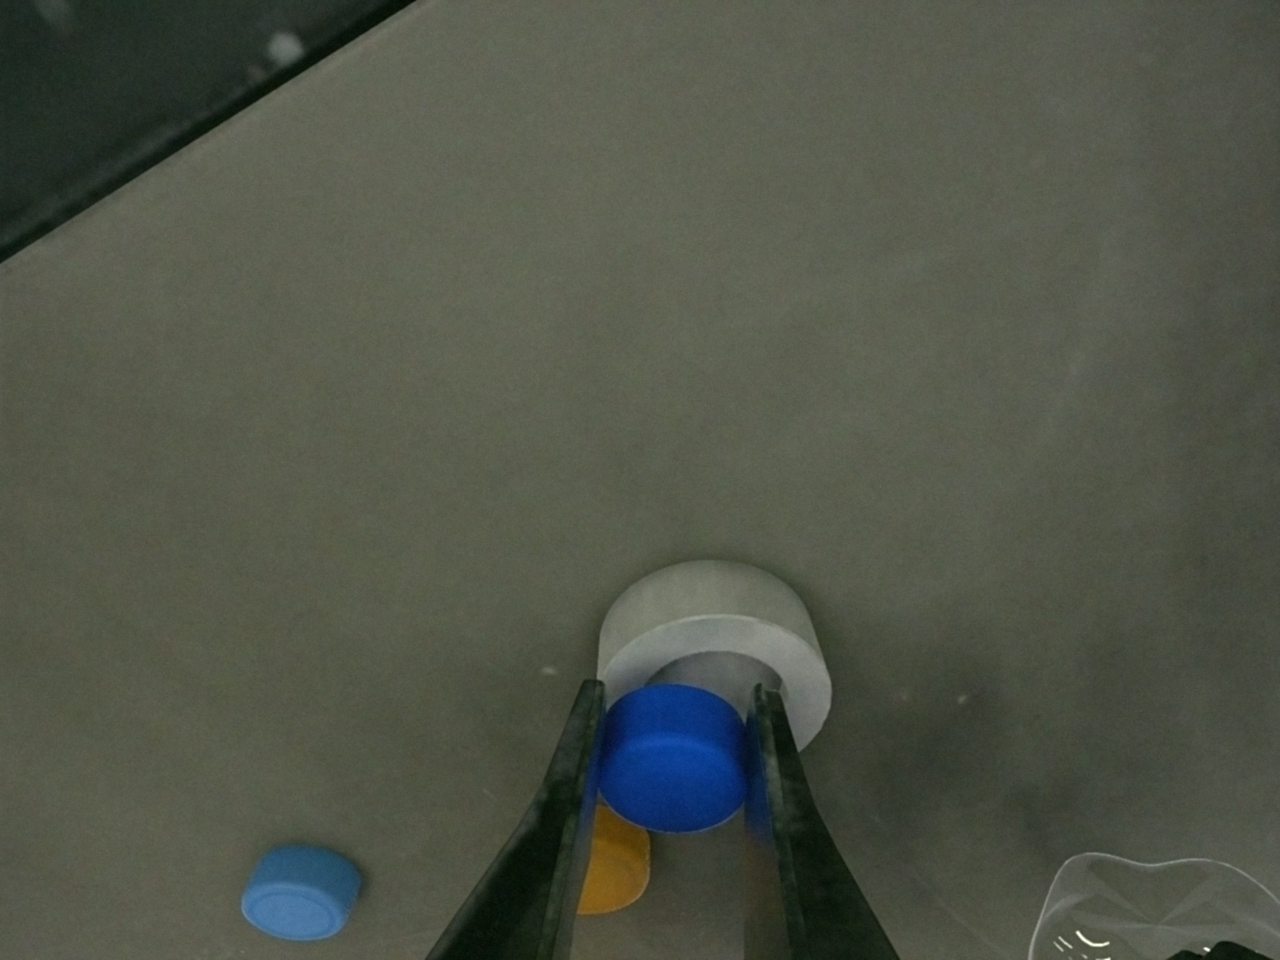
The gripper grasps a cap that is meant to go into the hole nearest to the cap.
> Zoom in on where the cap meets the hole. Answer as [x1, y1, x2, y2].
[500, 490, 890, 880]
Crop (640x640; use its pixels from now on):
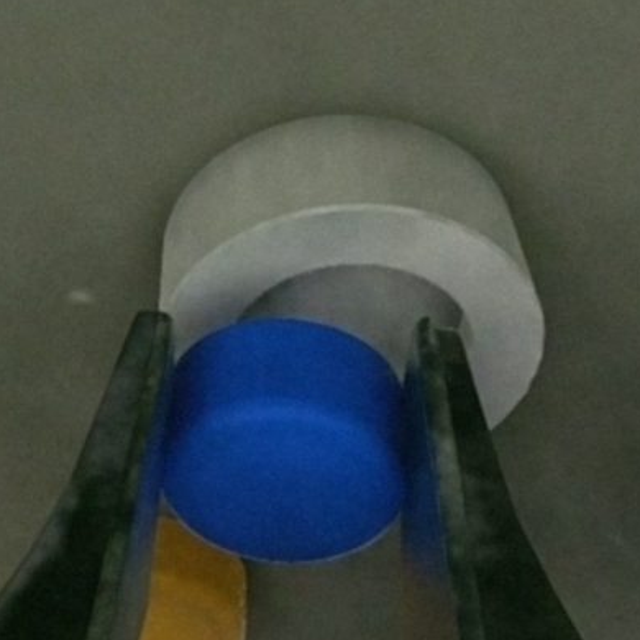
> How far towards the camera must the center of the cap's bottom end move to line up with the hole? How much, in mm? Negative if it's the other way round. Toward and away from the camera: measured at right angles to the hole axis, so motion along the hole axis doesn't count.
-4
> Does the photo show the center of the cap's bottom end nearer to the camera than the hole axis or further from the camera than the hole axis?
Nearer
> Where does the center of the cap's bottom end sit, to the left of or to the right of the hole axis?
Left
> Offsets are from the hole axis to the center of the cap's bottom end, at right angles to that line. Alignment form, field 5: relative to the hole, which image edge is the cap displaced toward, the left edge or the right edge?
Left edge
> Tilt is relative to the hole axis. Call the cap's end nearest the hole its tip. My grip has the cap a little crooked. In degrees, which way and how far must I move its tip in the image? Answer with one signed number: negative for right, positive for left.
4°
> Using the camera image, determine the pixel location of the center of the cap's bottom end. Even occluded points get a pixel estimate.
(284, 402)
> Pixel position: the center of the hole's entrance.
(349, 356)
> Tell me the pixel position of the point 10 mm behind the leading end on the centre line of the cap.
(282, 470)
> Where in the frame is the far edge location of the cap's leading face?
(293, 478)
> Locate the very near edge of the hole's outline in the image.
(343, 264)
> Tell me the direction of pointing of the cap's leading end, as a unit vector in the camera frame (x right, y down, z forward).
[0.07, -0.50, 0.86]
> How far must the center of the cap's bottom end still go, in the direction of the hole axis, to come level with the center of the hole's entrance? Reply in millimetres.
10 mm
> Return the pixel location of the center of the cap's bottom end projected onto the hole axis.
(357, 417)
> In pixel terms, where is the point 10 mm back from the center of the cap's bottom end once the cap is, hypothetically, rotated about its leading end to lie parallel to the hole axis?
(288, 469)
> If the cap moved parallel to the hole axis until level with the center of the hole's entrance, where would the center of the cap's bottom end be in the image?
(281, 340)
